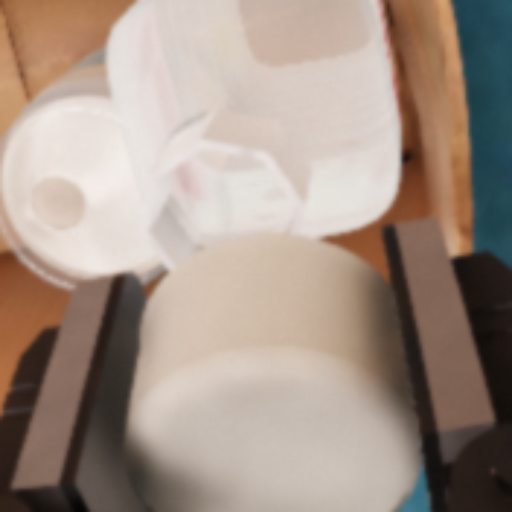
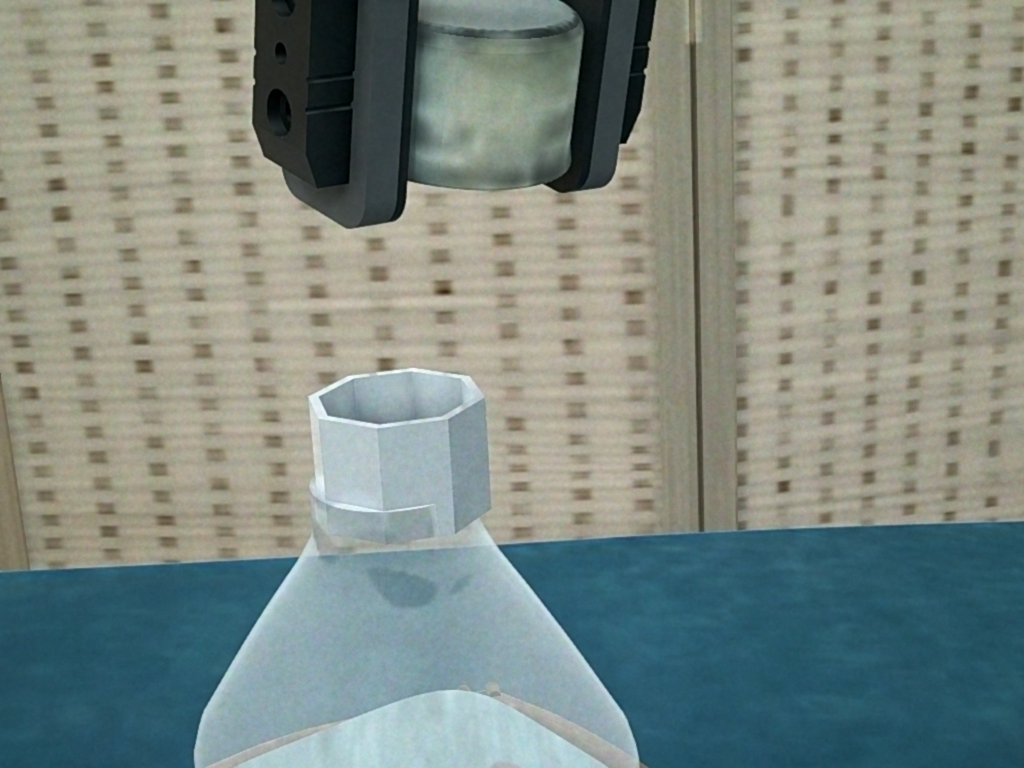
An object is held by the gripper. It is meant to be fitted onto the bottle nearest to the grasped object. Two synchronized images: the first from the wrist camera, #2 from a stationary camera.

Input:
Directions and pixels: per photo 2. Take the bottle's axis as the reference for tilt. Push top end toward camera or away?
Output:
away

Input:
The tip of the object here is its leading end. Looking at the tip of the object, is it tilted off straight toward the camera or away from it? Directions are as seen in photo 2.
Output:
Away

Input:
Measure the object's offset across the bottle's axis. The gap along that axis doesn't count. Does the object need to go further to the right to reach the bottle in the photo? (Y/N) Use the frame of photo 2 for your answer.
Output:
N

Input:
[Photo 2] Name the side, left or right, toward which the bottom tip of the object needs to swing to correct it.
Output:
right

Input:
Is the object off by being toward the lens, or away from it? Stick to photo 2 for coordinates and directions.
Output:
Away from the lens, 3.1 mm.

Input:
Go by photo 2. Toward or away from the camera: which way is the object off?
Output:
Away from the camera
